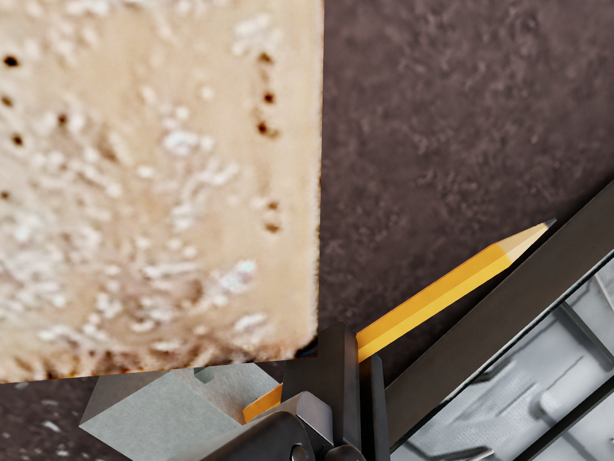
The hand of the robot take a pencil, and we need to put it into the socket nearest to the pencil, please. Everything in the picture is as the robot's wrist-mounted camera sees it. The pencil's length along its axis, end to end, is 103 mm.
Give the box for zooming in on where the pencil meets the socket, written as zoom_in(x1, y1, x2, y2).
zoom_in(210, 361, 310, 461)
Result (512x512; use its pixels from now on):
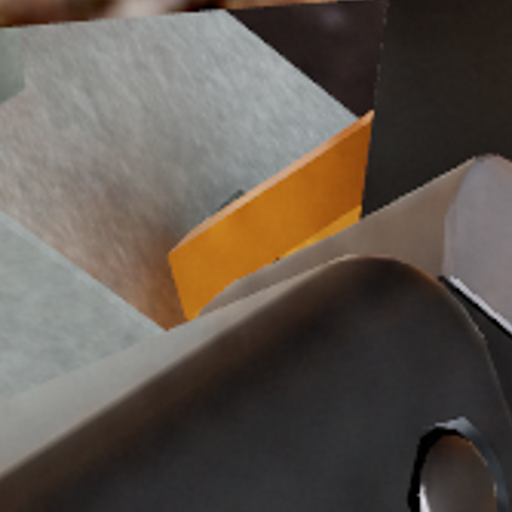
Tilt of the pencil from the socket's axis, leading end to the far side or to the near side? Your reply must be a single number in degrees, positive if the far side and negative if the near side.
-12
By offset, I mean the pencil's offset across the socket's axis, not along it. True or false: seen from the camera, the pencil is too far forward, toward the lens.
True
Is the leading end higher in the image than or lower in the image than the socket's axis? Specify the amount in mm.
lower, 0.6 mm
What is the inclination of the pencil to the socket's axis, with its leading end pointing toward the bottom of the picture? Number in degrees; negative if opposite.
7
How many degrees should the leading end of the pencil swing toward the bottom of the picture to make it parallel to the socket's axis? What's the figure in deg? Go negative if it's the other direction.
-7
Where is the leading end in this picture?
(211, 290)
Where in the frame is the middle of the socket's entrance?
(251, 261)
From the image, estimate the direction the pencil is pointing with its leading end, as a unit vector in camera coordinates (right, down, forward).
[-0.78, 0.58, 0.23]
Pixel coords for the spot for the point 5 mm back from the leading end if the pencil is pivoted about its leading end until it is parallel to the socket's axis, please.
(269, 263)
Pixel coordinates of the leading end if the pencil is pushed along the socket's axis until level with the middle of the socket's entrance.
(186, 302)
